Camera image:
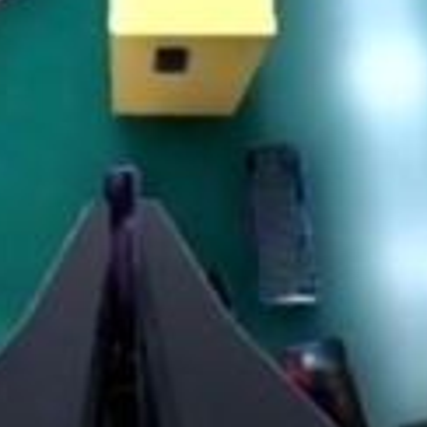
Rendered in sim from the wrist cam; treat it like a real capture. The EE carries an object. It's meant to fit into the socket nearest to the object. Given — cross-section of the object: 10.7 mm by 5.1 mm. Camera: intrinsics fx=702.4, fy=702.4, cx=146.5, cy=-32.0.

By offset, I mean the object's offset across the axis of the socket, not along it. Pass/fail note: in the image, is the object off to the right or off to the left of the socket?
Off to the left
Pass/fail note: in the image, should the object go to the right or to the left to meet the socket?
To the right
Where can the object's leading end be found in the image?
(122,168)
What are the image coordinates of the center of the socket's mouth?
(171,60)
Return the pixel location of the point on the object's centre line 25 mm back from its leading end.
(122,351)
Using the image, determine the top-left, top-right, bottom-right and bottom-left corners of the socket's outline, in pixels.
(155,47), (191,48), (185,72), (152,72)
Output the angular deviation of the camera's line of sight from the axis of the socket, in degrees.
69 degrees
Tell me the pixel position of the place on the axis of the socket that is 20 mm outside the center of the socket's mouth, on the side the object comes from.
(173,184)
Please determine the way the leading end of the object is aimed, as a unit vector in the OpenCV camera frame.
[-0.02, -0.93, 0.37]
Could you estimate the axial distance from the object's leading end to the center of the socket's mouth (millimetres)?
17.6 mm
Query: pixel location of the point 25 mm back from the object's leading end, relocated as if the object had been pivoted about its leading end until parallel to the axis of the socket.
(119,353)
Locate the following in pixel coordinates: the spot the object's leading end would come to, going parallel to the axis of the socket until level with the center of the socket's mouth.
(123,60)
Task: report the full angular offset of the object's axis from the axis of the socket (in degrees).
6 degrees
